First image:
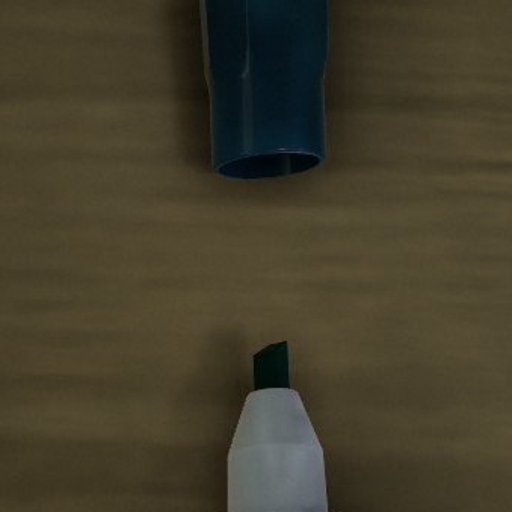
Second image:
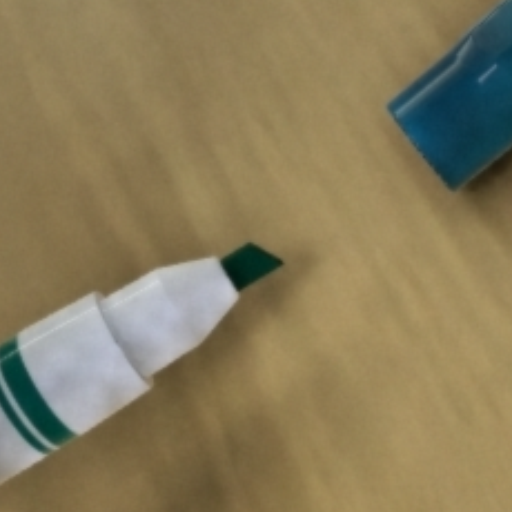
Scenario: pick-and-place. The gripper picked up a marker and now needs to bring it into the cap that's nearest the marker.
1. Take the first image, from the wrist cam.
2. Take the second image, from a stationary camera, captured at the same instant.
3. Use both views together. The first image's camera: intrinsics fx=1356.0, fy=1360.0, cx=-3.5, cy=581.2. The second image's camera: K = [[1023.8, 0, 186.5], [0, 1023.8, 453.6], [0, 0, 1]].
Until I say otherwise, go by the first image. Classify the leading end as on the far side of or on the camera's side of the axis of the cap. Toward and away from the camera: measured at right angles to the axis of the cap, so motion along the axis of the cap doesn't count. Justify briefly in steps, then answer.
The first image: leading end at [272, 340], cap at [268, 165]
The second image: leading end at [278, 253], cap at [418, 150]
Let g be the gap along the axis, d the offset away from the first image's camera, and s the offset to the right in the first image
s ≈ -0.3 mm
In the first image it looks 21.8 mm out along the axis: 0.97 g + 0.22 d = 21.8
In the second image it looks -1.4 mm across the axis (down is positive): 0.74 d + 0.67 s = -1.4
Solving: g = 22.8 mm, d = -1.6 mm
Final answer: camera's side

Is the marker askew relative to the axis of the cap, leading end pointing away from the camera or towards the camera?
away

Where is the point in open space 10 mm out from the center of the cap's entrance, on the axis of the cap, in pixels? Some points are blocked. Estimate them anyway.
[271, 243]

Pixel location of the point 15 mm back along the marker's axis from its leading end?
[277, 452]

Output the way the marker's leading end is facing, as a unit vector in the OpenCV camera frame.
[-0.01, -0.99, 0.15]

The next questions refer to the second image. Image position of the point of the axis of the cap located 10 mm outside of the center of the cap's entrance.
[358, 200]

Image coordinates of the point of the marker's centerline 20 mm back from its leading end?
[155, 327]

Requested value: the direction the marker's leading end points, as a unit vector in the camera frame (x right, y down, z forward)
[0.85, -0.49, -0.17]

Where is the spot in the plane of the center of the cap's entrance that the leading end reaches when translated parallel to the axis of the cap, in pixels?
[412, 141]

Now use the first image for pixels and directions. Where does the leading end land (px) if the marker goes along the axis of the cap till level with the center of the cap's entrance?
[266, 163]
